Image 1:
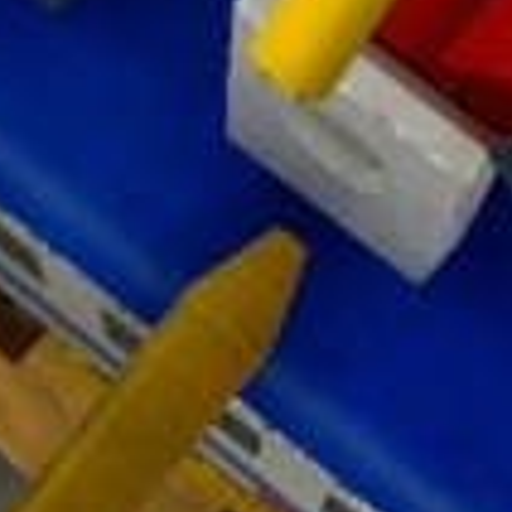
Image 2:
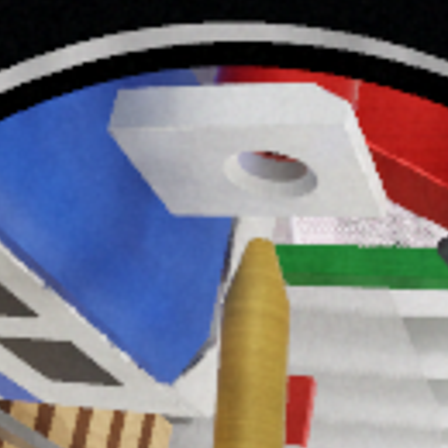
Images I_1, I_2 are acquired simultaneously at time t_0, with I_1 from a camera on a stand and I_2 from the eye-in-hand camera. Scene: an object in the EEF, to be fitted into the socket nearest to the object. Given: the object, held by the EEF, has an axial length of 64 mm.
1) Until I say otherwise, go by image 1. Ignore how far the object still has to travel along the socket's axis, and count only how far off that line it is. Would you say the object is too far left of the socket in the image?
No
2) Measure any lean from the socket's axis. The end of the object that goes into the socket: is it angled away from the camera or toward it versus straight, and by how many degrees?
Away from the camera, 7.4°
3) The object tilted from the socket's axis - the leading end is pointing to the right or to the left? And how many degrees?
1.4 deg left
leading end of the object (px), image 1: [290, 242]
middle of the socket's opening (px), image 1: [337, 145]
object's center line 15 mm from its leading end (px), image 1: [173, 388]
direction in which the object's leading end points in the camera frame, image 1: [0.62, -0.75, 0.23]
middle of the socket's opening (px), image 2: [271, 174]
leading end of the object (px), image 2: [260, 243]
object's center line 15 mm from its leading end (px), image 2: [253, 364]
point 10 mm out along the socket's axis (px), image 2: [255, 248]
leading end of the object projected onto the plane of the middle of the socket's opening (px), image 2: [272, 182]
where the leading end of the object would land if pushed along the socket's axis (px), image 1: [357, 163]
